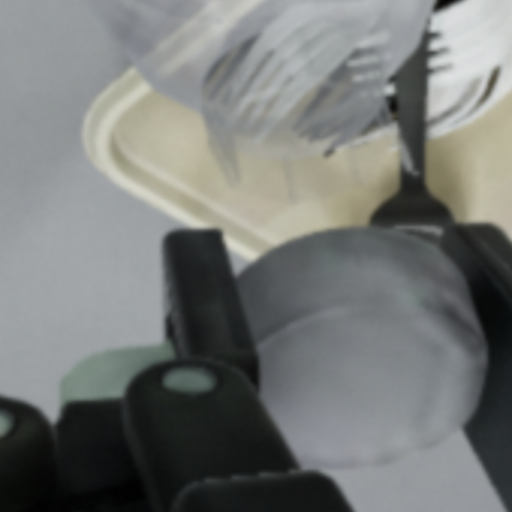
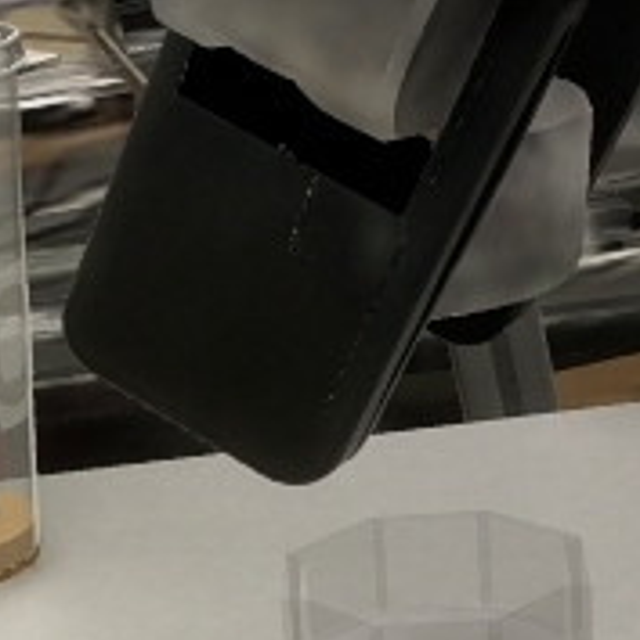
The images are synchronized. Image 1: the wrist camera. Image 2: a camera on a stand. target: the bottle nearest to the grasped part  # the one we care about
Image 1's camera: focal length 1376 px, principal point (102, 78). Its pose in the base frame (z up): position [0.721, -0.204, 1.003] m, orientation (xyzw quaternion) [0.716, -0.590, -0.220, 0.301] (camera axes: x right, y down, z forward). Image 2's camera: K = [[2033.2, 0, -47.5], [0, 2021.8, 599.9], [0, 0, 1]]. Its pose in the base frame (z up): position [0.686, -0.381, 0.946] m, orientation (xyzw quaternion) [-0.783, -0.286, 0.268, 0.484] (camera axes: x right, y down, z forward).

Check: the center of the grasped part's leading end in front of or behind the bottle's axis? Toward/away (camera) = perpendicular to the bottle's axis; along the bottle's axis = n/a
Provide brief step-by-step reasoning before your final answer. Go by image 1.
Image 1: leading end at (340, 311), bottle at (302, 143)
Image 2: leading end at (369, 263), bottle at (432, 568)
Let g be the gap along the axis, d the offset away from image 1's camera, and s the offset to the right in image 1
s ≈ 0.4 mm
In image 1 it looks 20.1 mm out along the axis: 0.74 g + 0.68 d = 20.1
In image 2 it looks -3.3 mm across the axis (right is positive): -0.99 d - 0.16 s = -3.3
Solving: g = 24.2 mm, d = 3.3 mm
So: Behind

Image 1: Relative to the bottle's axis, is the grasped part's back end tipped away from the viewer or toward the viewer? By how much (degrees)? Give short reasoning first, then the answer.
If it were straight, the grasped part would be seen about 55° from end-on
It's seen about 50° from end-on
Its back end leans 55 - 50 = 5° toward the viewer, so its leading end points away from the viewer
So: 5 degrees toward
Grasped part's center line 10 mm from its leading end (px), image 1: (355, 379)
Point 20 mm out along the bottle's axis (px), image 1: (327, 266)
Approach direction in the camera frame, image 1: [-0.04, -0.69, 0.72]
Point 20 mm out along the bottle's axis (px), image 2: (418, 317)
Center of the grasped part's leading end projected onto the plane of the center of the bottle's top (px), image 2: (388, 569)
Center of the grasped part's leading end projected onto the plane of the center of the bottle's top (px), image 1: (309, 159)
